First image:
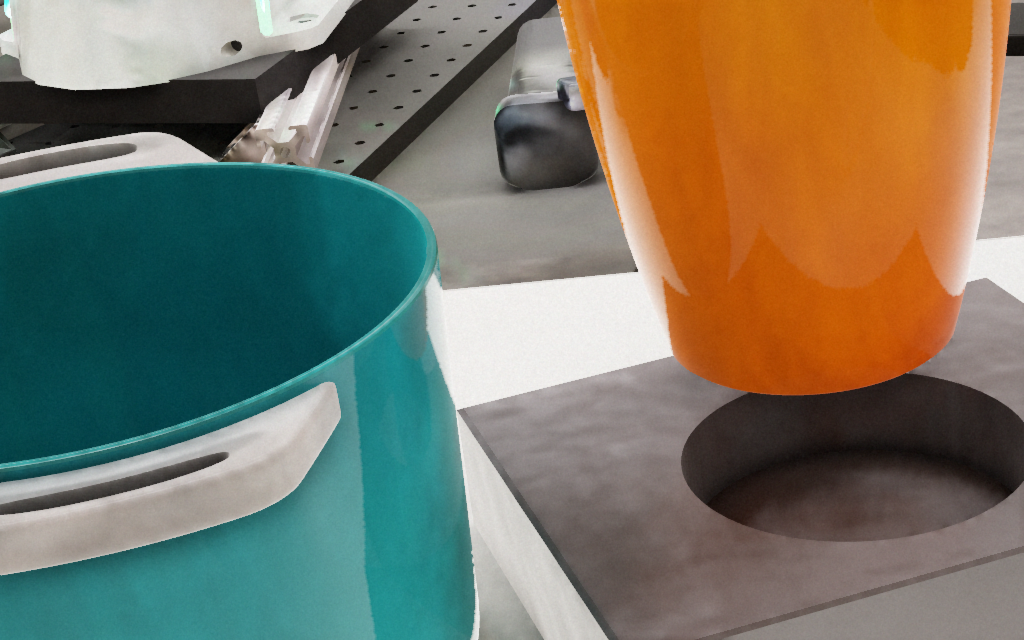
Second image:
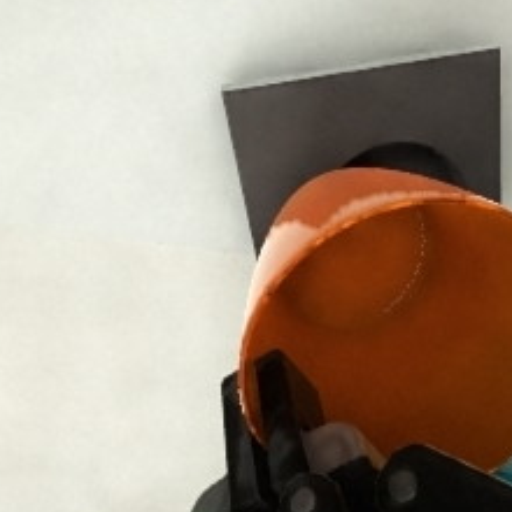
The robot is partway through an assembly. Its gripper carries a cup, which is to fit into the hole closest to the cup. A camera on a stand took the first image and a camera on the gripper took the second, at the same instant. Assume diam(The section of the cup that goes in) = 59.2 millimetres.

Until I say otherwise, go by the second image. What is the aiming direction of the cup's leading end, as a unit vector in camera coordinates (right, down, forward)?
[-0.18, -0.41, 0.89]

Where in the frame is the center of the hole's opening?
[395, 224]

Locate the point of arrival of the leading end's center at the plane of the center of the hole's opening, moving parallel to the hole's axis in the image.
[340, 229]

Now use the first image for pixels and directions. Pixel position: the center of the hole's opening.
[854, 449]

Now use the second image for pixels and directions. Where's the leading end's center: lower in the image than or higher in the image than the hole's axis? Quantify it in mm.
lower, 0.6 mm

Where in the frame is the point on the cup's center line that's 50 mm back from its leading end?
[386, 309]

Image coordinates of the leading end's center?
[347, 242]

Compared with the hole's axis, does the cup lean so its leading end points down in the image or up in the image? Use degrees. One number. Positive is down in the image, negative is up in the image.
-1

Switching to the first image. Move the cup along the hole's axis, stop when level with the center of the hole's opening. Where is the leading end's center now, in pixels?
[815, 398]

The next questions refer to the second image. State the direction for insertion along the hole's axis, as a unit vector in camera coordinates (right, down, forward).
[-0.18, -0.40, 0.90]

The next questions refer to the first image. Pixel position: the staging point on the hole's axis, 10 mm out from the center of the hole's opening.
[851, 399]

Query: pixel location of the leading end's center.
[810, 332]

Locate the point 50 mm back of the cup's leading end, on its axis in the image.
[789, 68]

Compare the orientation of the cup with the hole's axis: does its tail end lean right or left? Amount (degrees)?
left, 1 deg

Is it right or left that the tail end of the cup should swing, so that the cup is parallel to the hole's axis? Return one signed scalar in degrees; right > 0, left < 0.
1
